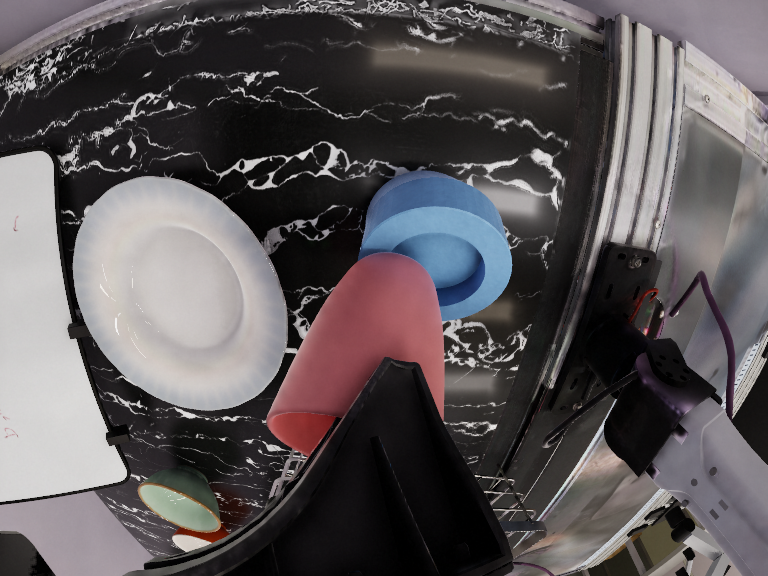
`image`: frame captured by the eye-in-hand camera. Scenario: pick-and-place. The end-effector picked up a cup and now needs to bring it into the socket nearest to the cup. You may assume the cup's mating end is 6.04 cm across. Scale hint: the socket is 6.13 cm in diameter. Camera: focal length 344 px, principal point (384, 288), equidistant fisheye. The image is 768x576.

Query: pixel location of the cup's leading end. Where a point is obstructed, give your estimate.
(391, 282)
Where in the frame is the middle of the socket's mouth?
(434, 273)
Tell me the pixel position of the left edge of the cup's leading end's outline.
(352, 278)
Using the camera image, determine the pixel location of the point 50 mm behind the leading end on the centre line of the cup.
(376, 348)
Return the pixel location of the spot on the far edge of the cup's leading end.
(391, 309)
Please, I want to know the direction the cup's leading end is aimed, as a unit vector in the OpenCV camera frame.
[0.18, -0.70, 0.69]
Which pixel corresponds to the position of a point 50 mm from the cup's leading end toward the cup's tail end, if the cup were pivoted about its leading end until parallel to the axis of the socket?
(383, 350)
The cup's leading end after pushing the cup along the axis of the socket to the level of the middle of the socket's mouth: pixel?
(392, 280)
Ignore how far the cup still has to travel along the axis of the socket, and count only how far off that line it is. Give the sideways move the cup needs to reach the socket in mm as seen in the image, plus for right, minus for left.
+26 mm
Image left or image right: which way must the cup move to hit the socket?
Image right
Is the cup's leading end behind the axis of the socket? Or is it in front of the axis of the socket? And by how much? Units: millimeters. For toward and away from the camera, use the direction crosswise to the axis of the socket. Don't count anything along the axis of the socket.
behind, 8 mm
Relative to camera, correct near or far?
Near
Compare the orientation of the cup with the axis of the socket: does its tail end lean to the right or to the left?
left
